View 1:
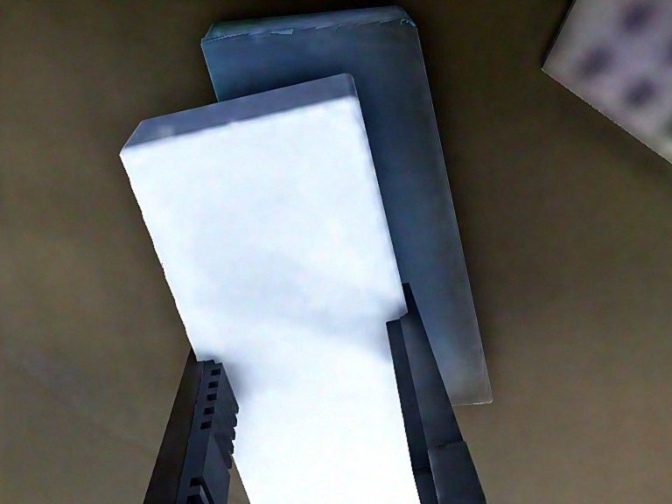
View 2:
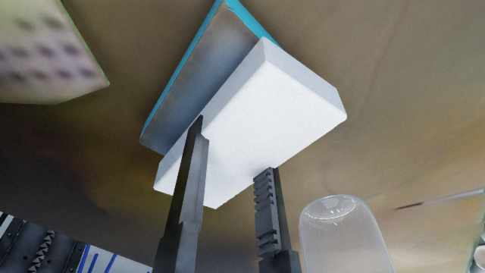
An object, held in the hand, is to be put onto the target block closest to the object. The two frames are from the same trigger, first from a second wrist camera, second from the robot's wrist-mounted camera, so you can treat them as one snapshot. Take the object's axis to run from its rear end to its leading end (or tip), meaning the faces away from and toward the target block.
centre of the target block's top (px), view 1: x=364, y=246
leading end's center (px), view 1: x=306, y=315
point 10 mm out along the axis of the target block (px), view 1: x=367, y=266
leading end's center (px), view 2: x=234, y=132
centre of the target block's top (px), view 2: x=204, y=112
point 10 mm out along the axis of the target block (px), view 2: x=202, y=124
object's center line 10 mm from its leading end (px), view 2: x=234, y=146
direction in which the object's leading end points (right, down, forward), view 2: [-0.01, -0.75, 0.67]
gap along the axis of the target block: 1.3 cm
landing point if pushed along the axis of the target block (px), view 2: x=234, y=116
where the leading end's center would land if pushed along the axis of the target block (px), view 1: x=306, y=286
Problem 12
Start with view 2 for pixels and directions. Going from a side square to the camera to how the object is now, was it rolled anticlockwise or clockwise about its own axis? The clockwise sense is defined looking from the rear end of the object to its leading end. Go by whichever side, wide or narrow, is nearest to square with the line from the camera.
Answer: clockwise
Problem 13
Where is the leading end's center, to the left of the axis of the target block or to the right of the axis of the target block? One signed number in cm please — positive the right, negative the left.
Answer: +1.8
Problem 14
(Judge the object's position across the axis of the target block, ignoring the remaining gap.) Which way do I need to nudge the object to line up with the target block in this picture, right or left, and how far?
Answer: Left, 18 mm
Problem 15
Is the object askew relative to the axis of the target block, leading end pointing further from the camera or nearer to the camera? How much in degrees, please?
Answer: 1° nearer
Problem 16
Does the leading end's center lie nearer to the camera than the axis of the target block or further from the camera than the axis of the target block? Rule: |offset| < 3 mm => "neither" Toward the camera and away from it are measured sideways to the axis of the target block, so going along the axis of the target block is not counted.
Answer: neither
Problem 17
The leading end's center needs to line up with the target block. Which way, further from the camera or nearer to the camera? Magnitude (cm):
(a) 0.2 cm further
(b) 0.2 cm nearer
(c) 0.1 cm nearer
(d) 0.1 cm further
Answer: b
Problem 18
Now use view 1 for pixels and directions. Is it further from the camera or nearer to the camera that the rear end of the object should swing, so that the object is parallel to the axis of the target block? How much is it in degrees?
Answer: 1° further
